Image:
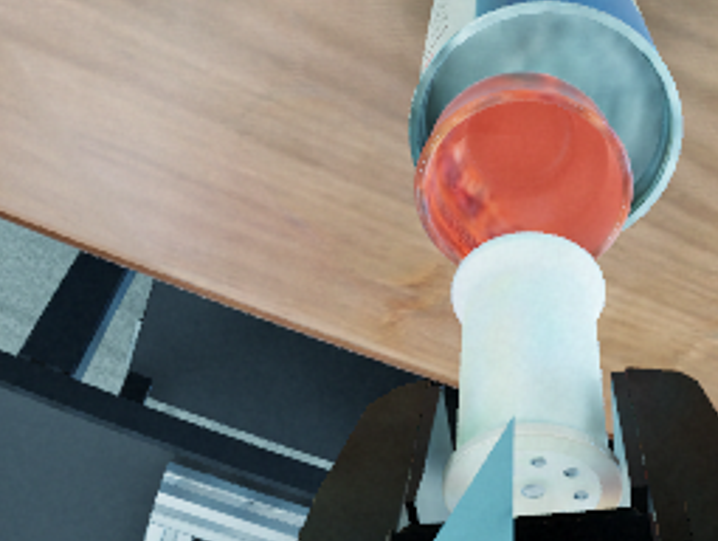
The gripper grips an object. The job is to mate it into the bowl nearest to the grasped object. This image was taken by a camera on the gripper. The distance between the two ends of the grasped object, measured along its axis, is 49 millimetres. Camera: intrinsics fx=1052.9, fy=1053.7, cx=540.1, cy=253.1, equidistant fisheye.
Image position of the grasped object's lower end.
(528, 291)

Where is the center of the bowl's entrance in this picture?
(523, 193)

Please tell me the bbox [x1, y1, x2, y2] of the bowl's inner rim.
[425, 102, 622, 277]

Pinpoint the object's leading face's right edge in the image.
(604, 288)

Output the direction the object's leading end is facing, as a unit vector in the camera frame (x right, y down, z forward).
[-0.02, -0.63, 0.78]

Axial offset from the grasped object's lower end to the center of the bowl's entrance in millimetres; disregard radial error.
29.7 mm

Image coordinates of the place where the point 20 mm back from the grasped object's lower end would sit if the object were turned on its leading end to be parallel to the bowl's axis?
(531, 352)

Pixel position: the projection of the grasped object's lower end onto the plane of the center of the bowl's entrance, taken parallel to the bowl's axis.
(524, 217)

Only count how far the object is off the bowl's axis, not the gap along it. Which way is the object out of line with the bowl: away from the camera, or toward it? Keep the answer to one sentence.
It is out of line away from the camera.

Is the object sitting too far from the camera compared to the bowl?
Yes

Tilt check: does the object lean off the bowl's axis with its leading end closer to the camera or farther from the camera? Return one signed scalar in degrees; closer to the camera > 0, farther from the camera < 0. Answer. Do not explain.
8

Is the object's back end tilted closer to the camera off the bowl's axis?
No
